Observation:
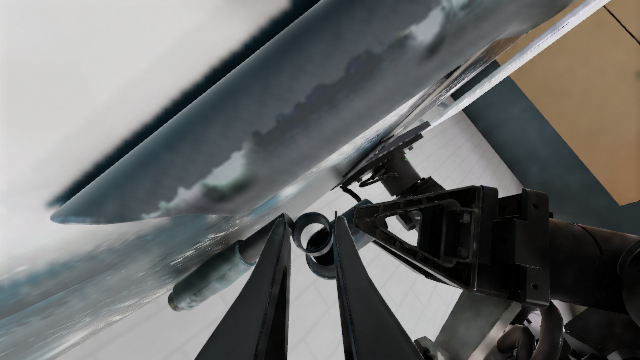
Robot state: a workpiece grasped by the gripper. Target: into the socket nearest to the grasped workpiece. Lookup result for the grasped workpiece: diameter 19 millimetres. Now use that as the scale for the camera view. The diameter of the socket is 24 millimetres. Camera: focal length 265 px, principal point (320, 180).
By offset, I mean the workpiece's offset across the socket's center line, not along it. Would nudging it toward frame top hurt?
Yes
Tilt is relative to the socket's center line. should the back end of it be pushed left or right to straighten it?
right
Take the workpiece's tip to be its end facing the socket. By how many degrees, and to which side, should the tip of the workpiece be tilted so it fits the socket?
5.9° to the left
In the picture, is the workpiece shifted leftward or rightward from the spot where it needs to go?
It's shifted leftward.
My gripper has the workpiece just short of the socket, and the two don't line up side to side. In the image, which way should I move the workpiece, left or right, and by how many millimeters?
Right, 8 mm
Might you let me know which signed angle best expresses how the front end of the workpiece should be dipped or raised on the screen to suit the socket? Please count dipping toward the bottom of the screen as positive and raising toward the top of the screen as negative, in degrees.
-7.9°
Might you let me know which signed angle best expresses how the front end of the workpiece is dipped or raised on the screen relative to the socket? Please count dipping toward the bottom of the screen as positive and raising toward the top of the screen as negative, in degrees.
+7.9°
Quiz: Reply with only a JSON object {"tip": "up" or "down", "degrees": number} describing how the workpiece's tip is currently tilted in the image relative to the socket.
{"tip": "down", "degrees": 7.9}
